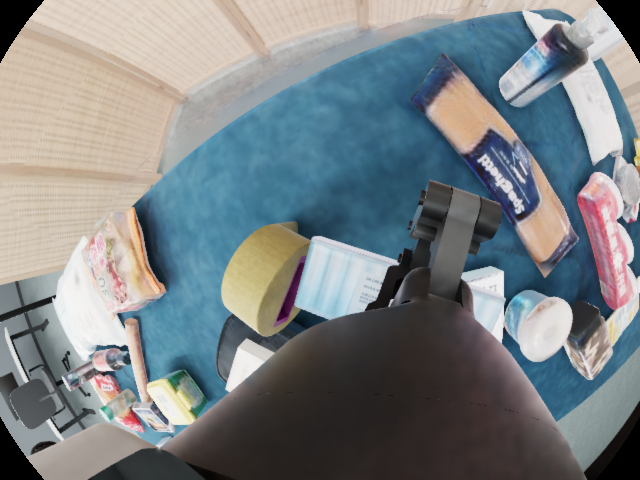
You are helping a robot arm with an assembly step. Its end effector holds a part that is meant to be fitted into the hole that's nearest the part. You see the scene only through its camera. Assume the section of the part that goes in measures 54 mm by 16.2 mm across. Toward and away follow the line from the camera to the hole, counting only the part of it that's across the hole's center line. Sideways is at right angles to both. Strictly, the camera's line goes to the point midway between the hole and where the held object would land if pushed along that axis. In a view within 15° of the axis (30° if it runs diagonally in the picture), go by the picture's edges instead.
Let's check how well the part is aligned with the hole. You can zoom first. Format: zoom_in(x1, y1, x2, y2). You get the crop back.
zoom_in(180, 90, 570, 480)
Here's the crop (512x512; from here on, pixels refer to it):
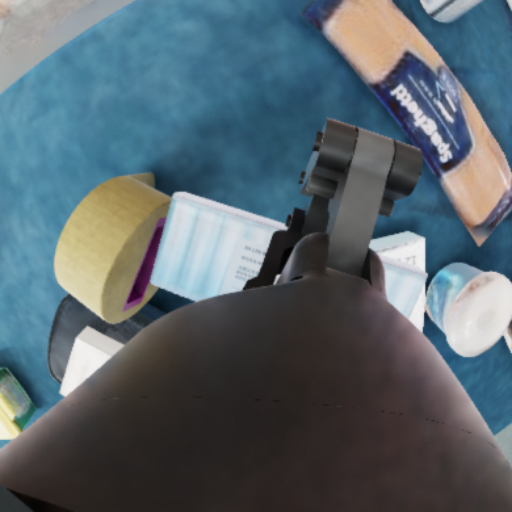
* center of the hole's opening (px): (148, 265)
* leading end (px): (164, 237)
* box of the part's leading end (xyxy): [147, 190, 181, 283]
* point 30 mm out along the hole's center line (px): (186, 287)
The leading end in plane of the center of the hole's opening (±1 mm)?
no
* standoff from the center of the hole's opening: 12.6 mm
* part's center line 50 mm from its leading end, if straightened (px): (243, 279)
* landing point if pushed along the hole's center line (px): (147, 227)
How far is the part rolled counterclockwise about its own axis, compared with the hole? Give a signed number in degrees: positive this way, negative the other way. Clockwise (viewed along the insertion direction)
1
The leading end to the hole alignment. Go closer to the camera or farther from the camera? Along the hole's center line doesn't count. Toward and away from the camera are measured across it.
farther
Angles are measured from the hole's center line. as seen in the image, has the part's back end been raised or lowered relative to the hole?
it's been raised.
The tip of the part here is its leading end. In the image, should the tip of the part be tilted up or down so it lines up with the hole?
up
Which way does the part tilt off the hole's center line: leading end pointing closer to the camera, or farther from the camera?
closer
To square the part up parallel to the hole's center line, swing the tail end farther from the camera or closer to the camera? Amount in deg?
closer, 3 degrees
